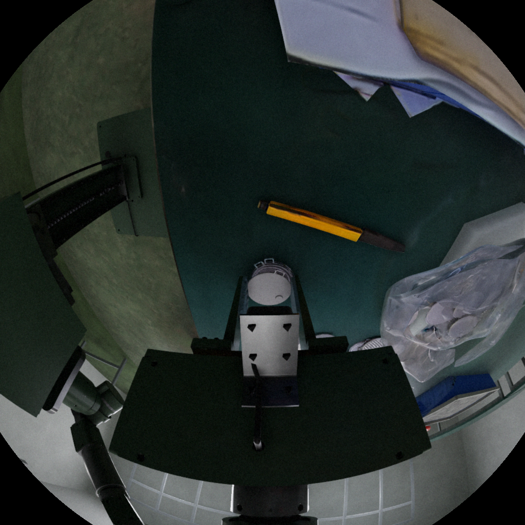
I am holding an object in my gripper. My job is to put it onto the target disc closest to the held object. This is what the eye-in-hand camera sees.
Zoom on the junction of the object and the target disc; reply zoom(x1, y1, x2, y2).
zoom(210, 230, 310, 330)
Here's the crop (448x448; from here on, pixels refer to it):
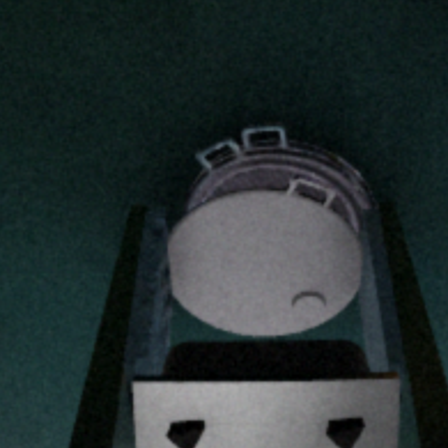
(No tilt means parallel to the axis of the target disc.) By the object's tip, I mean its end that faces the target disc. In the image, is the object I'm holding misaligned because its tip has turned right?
No
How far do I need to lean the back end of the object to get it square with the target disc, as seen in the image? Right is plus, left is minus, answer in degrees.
-5°
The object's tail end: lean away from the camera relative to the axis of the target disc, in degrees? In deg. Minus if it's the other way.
+1
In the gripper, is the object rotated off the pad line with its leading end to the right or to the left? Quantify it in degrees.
Unclear from this view: probably between 28° left and 12° right. A closer look or another angle would help.
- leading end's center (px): [268, 256]
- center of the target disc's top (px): [272, 222]
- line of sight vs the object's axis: 43°
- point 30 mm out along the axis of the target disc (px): [258, 320]
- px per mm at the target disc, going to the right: 4.6
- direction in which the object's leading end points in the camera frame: [0.04, -0.59, 0.80]
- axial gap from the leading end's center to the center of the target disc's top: 11.4 mm
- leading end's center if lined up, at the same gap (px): [267, 256]
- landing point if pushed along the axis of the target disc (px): [273, 221]
